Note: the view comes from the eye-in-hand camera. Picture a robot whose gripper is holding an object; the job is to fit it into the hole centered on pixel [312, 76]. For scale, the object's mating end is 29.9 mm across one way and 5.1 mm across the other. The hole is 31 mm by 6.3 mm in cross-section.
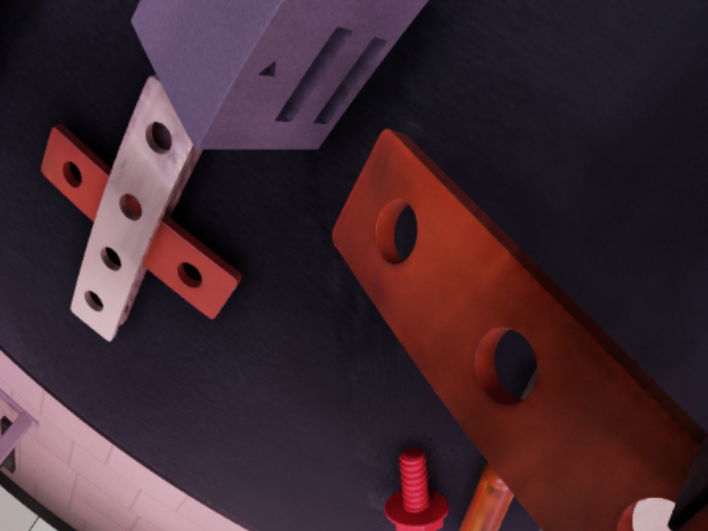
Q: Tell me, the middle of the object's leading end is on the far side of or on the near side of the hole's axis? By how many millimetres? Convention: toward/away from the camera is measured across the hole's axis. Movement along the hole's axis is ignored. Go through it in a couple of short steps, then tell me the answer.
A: Leading end at (364, 184), hole at (312, 76)
Gap along the axis ≈ 34.3 mm
Pushed straight in, it lands at (289, 85)
Its miss has a component of 7.4 px to the near side
Scale that way ≈ 2.32 px/mm
Offset = 7.4 / 2.32 = 3.2 mm
So: 3.2 mm to the near side
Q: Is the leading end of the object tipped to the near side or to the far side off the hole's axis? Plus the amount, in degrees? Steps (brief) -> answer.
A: If it were straight, the object would be seen about 66° from end-on
It's seen about 44° from end-on
Its rear end leans 66 - 44 = 22° to the near side, so its leading end points to the far side
So: 22 degrees to the far side
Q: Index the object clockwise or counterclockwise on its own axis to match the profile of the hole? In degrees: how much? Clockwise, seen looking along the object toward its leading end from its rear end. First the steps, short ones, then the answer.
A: Across its leading end, its midline runs from (338, 236) to (393, 127)
Matched to the hole, that would run from (337, 236) to (394, 128)
So it's rolled about 2° counterclockwise
So: 2 degrees clockwise
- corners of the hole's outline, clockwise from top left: (337, 26), (353, 31), (291, 122), (274, 121)
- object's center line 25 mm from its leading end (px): (420, 255)
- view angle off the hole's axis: 54 degrees
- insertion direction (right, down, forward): [-0.62, -0.72, 0.30]
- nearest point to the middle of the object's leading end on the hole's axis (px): (388, 172)
